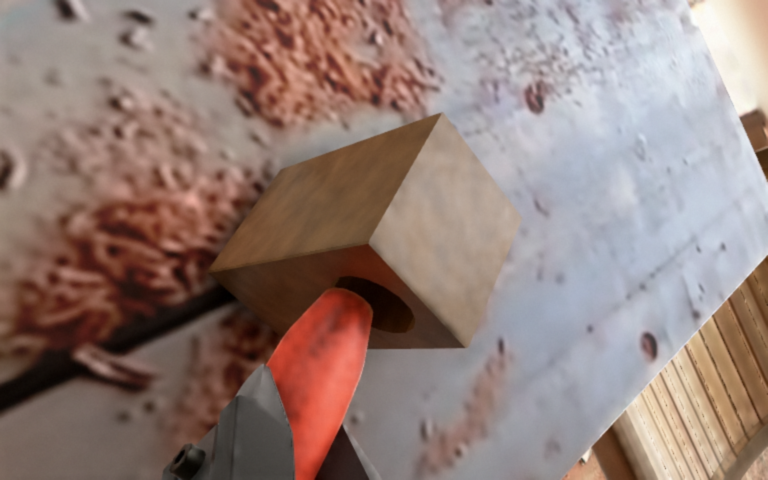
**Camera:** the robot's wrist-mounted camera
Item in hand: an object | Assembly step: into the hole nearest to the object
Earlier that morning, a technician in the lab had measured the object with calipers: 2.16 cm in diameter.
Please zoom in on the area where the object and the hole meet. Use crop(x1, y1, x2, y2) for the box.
crop(240, 180, 510, 450)
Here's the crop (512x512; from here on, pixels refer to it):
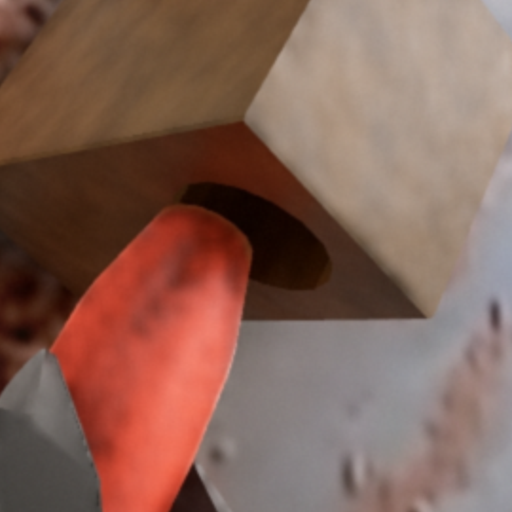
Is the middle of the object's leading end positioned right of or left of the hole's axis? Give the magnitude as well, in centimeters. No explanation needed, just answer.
left, 0.6 cm
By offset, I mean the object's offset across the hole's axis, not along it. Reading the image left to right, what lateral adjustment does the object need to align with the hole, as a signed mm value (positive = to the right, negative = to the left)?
+6 mm
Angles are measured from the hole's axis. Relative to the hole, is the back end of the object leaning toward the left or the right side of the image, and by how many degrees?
Toward the right side, 2 degrees
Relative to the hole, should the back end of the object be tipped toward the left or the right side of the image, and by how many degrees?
Toward the left side, 2 degrees
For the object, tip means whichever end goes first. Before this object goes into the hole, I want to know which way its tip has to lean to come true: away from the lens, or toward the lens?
Toward the lens
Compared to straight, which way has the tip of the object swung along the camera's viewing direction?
Away from the camera
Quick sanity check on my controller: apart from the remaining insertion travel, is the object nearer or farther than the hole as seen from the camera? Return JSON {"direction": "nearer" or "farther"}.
{"direction": "nearer"}
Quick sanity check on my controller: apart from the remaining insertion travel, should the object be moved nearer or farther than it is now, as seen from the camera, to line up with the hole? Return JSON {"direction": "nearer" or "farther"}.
{"direction": "farther"}
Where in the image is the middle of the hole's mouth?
(251,238)
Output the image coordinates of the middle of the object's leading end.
(204,237)
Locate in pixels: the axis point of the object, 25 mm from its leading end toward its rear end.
(124,395)
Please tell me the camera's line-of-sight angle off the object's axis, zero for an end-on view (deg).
60°
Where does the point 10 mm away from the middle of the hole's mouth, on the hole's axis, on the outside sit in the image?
(219,297)
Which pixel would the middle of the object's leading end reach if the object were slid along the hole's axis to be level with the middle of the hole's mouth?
(218,213)
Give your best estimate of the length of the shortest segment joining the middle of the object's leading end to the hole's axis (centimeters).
0.6 cm
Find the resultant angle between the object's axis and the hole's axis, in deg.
5°
